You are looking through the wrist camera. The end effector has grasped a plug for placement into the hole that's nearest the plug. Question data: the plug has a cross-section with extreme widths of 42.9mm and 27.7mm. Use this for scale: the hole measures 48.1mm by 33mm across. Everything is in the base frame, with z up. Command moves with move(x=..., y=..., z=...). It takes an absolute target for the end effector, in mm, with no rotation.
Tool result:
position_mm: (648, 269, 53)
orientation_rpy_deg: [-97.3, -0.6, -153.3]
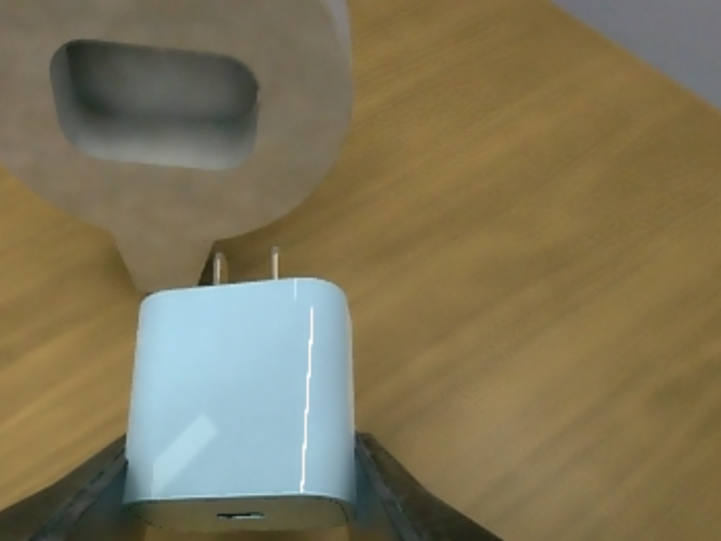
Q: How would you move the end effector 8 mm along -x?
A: move(x=640, y=269, z=53)

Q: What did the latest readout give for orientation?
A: [-97.3, -0.6, -153.3]
